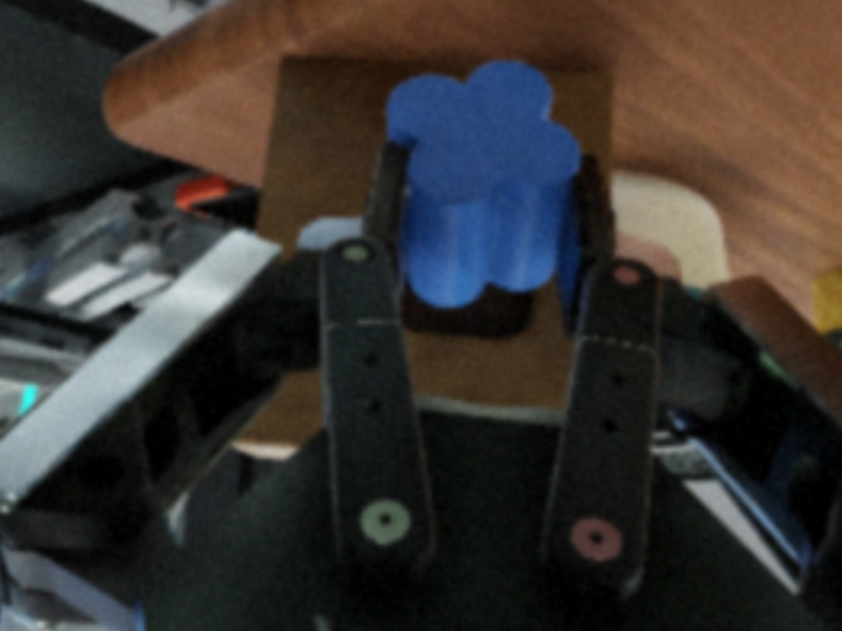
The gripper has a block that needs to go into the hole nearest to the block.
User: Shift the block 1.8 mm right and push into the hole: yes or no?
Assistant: No. That move goes the wrong way. Tilt the block's back end 17° to the near side, pivoting on its leading end. Twist it 20° clockwise, as seen from its back end. Shift the block 1.8 mm left. Then guide it straight in.
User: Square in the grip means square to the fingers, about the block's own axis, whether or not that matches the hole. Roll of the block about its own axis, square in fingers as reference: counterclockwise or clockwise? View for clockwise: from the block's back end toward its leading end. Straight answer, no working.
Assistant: counterclockwise
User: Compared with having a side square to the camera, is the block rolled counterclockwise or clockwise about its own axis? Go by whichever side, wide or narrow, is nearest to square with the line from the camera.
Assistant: counterclockwise
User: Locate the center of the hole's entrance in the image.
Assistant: [462, 258]
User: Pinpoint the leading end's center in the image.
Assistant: [471, 237]
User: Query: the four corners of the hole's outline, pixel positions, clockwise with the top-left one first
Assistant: [391, 180], [544, 191], [537, 342], [376, 330]
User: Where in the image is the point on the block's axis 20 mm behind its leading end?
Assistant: [476, 186]
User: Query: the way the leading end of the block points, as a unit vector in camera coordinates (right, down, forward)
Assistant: [-0.01, 0.59, 0.81]
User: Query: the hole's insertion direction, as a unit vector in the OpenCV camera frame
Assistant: [0.02, 0.33, 0.94]
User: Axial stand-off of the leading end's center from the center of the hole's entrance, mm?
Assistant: Can't tell exactly at this size: about 9 to 35 mm. A closer look would help.
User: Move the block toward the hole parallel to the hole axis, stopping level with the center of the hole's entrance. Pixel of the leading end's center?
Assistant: [469, 259]
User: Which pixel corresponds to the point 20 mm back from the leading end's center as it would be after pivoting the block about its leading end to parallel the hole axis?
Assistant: [474, 209]
